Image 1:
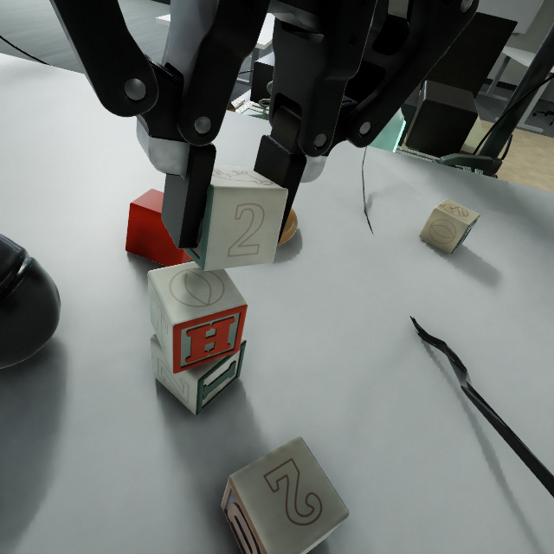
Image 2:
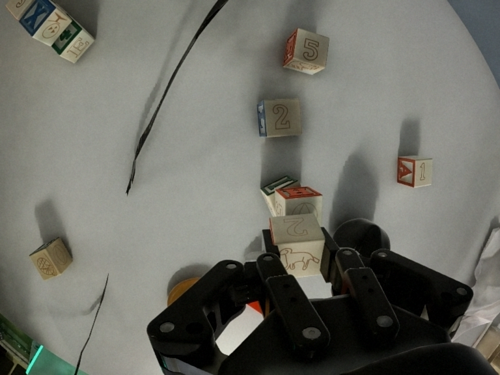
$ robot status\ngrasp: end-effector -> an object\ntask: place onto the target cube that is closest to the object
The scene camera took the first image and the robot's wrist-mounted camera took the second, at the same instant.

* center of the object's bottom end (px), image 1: (222, 250)
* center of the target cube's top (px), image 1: (197, 286)
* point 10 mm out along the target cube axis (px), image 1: (198, 267)
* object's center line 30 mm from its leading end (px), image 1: (233, 176)
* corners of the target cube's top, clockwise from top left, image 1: (146, 269), (216, 254), (249, 304), (172, 326)
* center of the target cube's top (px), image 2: (304, 216)
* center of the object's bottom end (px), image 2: (291, 232)
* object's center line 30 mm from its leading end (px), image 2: (299, 260)
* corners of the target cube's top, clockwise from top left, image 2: (284, 198), (323, 194), (322, 233), (285, 238)
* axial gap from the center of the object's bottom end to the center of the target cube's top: 9 mm
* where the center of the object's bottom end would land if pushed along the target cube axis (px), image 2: (287, 228)
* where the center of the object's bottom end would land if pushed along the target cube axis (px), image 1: (220, 267)
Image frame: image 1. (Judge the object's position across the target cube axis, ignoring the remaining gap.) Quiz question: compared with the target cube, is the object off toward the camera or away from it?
Away from it
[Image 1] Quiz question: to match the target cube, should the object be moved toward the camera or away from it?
Toward it
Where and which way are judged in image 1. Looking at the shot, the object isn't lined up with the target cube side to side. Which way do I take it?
Left
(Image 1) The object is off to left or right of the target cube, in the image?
Right
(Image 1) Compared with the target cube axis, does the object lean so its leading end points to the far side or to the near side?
near side
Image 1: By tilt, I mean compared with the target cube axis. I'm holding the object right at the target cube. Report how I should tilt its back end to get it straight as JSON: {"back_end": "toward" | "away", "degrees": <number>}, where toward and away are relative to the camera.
{"back_end": "toward", "degrees": 13.9}
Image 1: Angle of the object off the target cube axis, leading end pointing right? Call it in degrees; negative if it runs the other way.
-2.5
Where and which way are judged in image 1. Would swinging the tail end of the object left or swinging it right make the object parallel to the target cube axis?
left
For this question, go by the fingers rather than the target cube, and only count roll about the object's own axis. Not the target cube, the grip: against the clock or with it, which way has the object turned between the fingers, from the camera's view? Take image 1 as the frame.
against
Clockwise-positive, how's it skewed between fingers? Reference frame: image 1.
-2.9°
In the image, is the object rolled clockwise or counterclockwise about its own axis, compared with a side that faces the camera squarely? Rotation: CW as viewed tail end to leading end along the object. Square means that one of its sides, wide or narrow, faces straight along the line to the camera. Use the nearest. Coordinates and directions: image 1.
counterclockwise
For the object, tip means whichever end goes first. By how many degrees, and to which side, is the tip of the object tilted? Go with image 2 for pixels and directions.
7.6° to the right
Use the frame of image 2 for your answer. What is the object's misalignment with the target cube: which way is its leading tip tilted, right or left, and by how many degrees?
Right, 7.6 degrees
